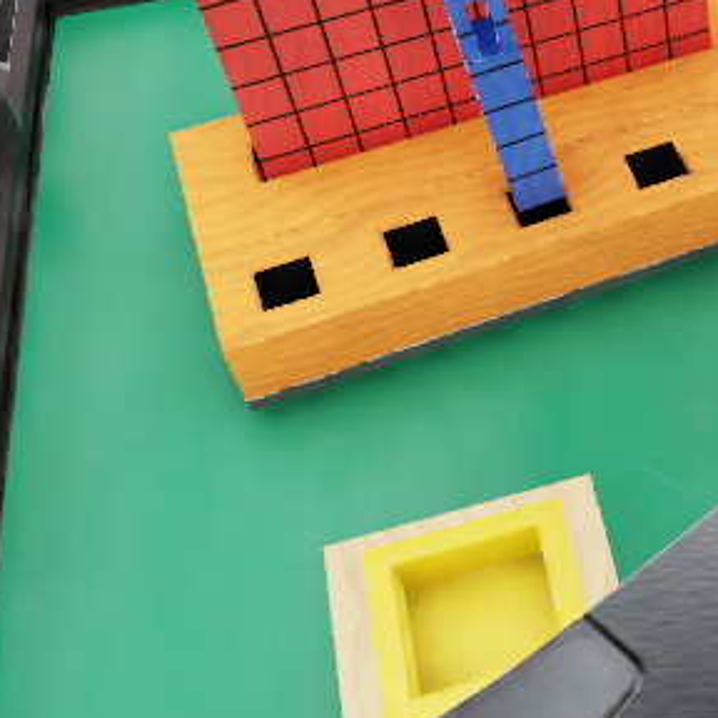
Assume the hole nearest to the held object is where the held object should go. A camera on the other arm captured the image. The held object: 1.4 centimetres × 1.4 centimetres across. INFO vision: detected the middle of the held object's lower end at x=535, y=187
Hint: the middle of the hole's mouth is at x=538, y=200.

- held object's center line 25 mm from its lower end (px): x=516, y=129
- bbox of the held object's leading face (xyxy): [506, 162, 566, 212]
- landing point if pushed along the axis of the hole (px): x=537, y=195

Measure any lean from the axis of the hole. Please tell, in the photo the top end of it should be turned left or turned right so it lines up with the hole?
right

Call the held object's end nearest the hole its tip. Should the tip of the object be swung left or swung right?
It should be swung left.

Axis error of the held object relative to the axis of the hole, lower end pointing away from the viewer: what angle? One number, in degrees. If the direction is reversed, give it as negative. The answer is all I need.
4.3

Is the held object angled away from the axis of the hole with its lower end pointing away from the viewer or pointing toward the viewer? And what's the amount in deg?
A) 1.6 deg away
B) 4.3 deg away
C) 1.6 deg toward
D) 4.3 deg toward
B

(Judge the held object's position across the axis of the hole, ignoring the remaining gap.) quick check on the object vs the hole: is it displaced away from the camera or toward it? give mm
away from the camera, 2.1 mm

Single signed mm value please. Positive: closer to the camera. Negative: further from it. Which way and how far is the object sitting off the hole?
-2.1
